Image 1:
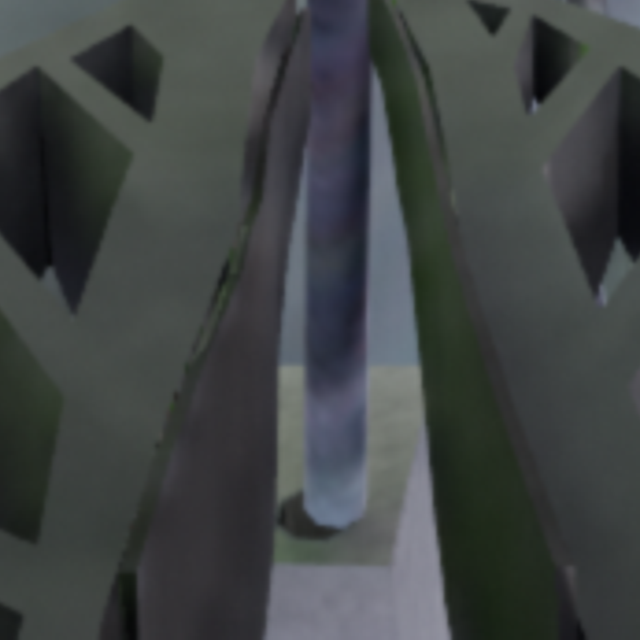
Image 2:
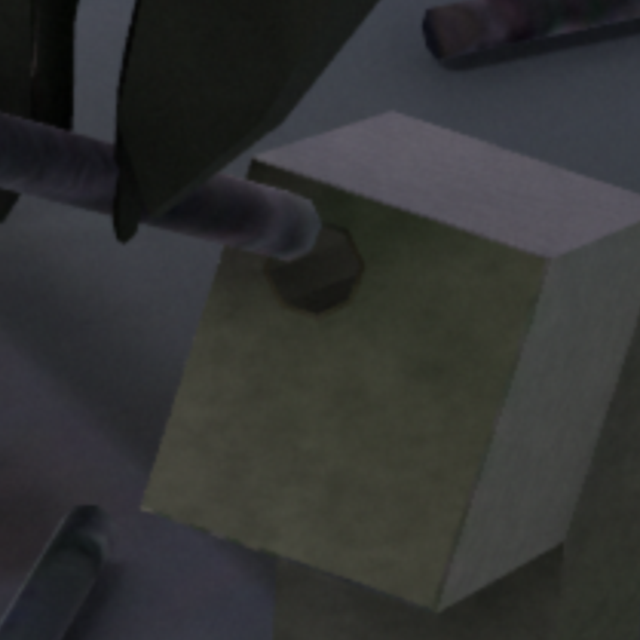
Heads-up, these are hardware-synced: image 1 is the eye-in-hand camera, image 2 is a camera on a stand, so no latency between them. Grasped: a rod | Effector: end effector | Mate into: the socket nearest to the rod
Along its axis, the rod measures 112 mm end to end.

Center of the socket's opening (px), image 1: (318, 512)
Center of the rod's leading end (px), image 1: (335, 503)
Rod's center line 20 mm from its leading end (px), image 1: (337, 275)
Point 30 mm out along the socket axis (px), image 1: (276, 142)
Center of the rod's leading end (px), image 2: (287, 226)
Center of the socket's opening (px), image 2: (313, 268)
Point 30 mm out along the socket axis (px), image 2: (209, 308)
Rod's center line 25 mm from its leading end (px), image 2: (168, 194)
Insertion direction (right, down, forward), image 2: [0.37, -0.12, 0.92]
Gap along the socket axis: 3 mm
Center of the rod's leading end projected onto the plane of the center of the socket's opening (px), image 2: (296, 223)
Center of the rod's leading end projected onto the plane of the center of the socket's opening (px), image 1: (339, 535)
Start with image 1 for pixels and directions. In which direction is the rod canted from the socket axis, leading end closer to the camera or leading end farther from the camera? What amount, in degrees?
9.2° farther
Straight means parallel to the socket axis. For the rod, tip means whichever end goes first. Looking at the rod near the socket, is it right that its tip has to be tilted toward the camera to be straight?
Yes
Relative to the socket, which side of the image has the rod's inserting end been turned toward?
Left
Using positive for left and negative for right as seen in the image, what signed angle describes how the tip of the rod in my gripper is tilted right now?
5.6°
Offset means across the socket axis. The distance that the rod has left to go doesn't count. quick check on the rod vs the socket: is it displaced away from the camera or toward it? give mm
toward the camera, 3 mm
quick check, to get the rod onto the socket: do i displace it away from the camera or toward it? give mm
away from the camera, 3 mm
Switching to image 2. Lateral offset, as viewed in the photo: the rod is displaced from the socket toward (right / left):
Left
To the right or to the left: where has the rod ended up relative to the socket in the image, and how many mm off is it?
To the left, 1 mm
